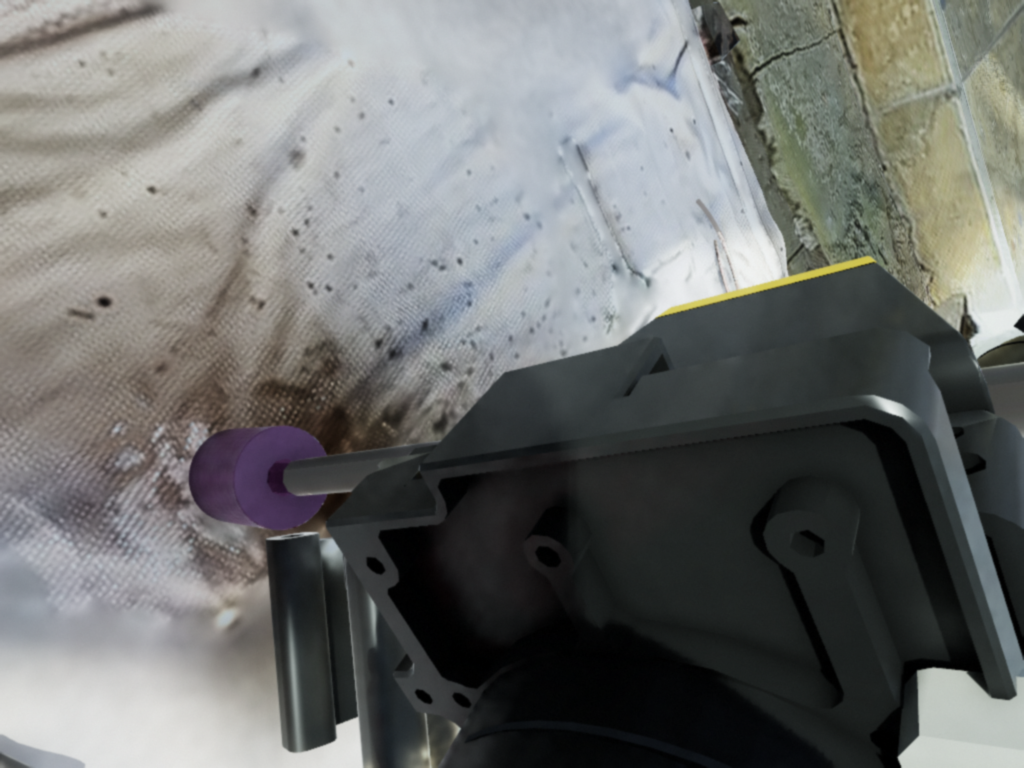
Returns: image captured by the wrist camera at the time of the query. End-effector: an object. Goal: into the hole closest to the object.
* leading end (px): [295, 477]
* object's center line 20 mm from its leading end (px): [331, 474]
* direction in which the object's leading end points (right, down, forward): [-0.74, 0.13, 0.65]
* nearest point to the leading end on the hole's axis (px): [303, 478]
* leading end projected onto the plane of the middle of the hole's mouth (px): [276, 476]

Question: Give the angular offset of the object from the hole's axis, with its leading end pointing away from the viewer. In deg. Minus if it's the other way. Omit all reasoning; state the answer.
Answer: -6

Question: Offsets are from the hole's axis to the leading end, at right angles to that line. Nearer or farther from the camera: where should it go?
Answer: farther

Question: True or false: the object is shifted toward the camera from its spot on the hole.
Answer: True

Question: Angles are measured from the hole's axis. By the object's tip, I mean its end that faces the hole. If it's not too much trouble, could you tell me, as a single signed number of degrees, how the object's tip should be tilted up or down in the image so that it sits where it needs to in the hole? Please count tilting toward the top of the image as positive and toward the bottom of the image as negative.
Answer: +4°

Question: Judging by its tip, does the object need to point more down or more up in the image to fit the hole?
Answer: up
